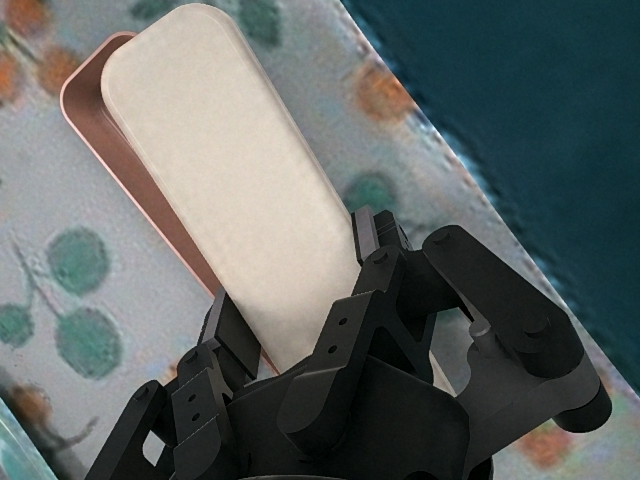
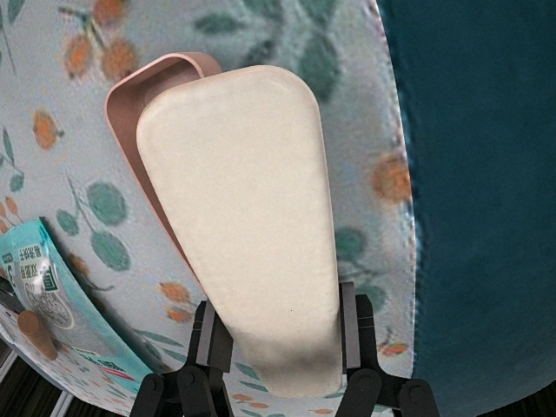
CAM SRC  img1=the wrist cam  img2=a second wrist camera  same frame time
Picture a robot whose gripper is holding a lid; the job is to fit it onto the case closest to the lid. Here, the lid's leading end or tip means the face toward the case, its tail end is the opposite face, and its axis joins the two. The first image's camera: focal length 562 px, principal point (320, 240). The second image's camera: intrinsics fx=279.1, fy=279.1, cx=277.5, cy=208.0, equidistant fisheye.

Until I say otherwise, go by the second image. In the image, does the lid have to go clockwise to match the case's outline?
No.

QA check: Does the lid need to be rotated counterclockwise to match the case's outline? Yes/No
Yes

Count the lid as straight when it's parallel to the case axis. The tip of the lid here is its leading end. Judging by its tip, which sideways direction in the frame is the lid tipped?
Left

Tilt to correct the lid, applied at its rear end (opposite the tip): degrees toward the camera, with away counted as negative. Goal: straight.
2°

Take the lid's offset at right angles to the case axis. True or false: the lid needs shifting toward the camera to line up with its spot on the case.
True

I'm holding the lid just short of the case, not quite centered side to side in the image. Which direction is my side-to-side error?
Rightward.

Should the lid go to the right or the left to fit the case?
It should go to the left.
